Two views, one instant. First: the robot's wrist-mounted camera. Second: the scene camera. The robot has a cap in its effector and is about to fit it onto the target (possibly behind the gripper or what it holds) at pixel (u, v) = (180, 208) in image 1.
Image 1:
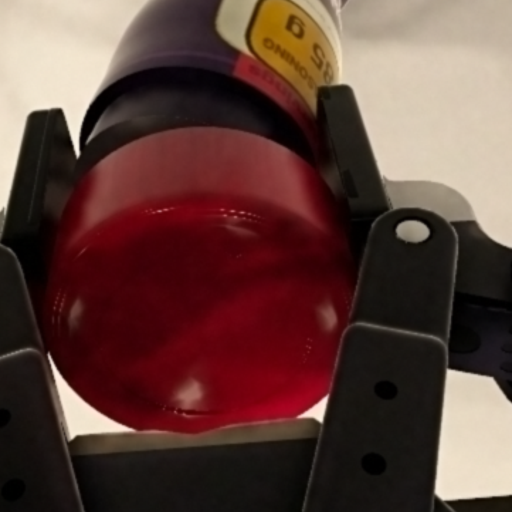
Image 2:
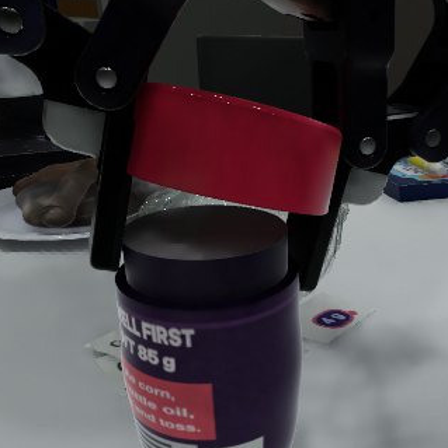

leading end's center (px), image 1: (202, 253)
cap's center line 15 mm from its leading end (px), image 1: (203, 310)
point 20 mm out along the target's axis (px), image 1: (150, 288)
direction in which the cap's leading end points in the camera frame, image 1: [-0.01, -0.50, 0.86]
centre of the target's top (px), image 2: (206, 228)
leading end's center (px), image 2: (229, 191)
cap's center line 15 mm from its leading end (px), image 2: (240, 132)
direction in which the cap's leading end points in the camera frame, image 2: [-0.22, 0.95, 0.21]
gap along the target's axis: 9.6 mm
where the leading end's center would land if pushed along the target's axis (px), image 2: (231, 227)
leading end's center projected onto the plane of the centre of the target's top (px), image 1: (213, 216)

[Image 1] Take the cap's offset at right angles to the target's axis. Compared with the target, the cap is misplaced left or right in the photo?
Right

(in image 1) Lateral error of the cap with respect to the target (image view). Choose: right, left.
Right

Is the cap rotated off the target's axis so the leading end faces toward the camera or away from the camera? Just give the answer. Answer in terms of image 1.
away

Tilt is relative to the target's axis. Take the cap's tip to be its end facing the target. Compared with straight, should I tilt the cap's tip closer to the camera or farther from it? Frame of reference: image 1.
Closer to the camera.

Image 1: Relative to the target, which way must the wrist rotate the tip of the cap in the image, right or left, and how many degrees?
Right, 11 degrees
